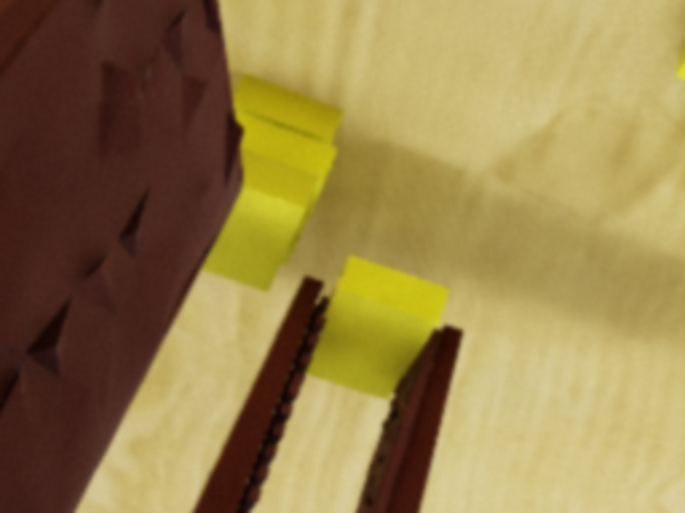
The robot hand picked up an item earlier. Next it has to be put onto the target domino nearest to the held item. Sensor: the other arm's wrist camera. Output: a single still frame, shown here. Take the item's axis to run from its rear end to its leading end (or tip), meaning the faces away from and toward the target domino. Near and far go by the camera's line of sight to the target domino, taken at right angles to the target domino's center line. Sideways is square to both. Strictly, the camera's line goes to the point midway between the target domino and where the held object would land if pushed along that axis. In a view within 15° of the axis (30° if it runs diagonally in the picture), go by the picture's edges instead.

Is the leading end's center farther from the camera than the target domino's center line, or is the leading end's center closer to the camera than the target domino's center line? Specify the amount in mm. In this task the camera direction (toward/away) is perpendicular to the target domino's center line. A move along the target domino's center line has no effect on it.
Farther, 6 mm

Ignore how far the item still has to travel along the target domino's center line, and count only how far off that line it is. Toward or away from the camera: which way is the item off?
Away from the camera

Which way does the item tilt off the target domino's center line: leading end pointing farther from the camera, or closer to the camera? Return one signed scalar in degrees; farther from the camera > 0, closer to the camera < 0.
2

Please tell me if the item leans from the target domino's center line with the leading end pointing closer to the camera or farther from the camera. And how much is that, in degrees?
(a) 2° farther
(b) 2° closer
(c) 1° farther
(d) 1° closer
a

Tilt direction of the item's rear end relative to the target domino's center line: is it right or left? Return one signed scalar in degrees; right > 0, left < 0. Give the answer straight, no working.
0

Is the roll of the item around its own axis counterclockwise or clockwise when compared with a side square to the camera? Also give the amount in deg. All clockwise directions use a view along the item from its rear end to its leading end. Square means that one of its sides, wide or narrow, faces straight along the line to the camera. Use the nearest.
Clockwise, 4°

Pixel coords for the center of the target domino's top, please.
(236, 236)

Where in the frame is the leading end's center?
(375, 315)

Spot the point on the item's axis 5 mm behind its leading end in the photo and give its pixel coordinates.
(367, 337)

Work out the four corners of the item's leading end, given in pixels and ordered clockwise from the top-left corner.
(349, 253), (450, 288), (398, 369), (307, 339)

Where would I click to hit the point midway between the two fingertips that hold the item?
(371, 326)

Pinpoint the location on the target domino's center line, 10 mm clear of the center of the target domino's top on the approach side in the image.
(216, 281)

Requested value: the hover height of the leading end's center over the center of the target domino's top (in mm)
4 mm

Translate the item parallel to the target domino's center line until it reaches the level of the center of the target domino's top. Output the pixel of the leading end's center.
(381, 298)
